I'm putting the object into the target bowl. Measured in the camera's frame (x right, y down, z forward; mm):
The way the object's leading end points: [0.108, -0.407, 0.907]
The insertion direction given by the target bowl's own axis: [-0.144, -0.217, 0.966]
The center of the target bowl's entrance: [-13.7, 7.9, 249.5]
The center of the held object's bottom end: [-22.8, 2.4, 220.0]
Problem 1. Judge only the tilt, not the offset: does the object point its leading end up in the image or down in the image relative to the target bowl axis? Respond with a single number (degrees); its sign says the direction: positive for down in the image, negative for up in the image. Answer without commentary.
-11

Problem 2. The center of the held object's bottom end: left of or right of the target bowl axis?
Left

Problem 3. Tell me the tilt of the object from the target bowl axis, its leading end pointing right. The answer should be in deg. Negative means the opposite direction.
14

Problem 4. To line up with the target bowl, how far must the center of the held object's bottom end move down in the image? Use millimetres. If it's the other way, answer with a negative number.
11.8
